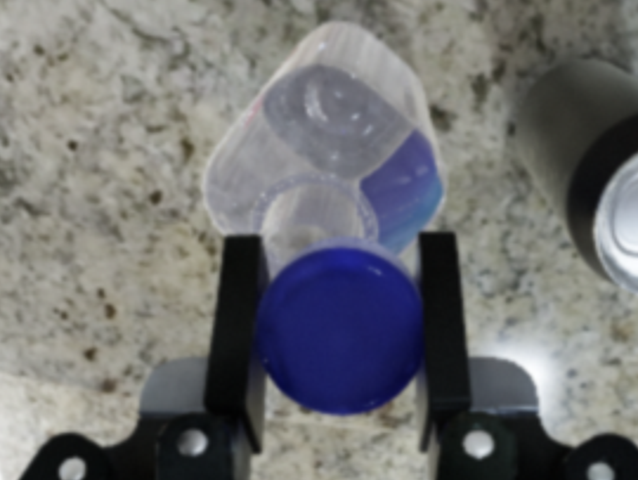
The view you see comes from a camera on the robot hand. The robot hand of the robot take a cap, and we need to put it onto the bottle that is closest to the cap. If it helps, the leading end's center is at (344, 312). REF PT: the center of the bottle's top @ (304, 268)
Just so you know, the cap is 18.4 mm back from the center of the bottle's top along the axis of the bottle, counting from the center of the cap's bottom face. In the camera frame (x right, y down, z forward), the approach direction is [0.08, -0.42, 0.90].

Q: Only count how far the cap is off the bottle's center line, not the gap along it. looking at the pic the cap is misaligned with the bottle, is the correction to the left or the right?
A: to the left
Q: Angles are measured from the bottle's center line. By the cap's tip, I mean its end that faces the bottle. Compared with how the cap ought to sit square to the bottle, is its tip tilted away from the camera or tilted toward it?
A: Away from the camera
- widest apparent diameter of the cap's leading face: 153 px
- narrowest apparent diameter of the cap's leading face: 149 px
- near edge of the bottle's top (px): (312, 217)
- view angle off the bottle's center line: 27 degrees
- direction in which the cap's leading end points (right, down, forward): [0.07, -0.09, 0.99]
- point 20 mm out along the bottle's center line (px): (294, 313)
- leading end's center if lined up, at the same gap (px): (295, 309)
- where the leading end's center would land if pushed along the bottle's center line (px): (348, 271)
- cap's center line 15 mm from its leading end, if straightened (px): (340, 354)
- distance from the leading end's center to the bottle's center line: 10.0 mm
